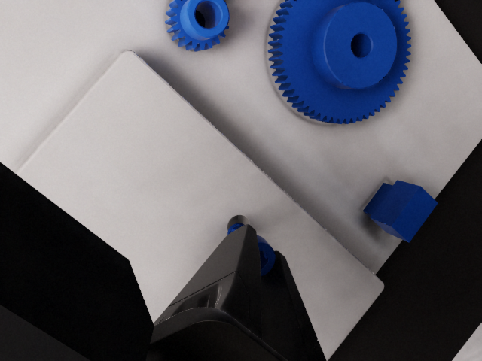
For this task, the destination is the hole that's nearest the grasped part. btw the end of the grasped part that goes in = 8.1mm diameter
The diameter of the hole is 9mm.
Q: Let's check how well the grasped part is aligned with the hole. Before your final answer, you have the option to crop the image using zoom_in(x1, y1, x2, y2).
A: zoom_in(180, 160, 280, 260)
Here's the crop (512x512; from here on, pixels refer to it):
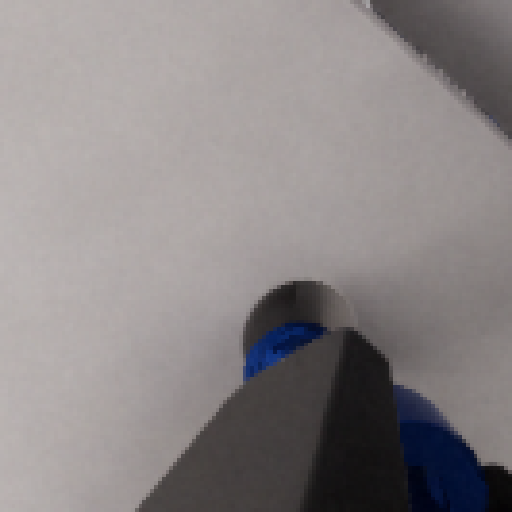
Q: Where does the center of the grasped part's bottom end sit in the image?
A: (294, 369)
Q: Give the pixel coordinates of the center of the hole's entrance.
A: (300, 338)
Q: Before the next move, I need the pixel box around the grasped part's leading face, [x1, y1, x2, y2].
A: [241, 318, 346, 420]
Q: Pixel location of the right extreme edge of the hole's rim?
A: (355, 333)
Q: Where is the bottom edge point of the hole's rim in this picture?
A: (300, 395)
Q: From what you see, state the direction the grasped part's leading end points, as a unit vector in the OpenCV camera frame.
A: [-0.25, -0.24, 0.94]
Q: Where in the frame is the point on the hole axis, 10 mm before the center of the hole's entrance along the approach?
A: (345, 373)
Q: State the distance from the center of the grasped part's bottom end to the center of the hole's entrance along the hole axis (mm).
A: 2.1
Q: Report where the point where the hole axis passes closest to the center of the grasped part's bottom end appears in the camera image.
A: (309, 345)
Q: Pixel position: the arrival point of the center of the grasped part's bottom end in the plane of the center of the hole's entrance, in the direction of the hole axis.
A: (285, 362)
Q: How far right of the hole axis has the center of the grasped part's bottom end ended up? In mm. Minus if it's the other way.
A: -1.2
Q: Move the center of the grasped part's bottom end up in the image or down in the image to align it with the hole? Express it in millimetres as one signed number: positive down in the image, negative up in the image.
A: -1.8
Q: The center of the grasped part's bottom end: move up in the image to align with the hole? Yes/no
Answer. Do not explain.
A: Yes
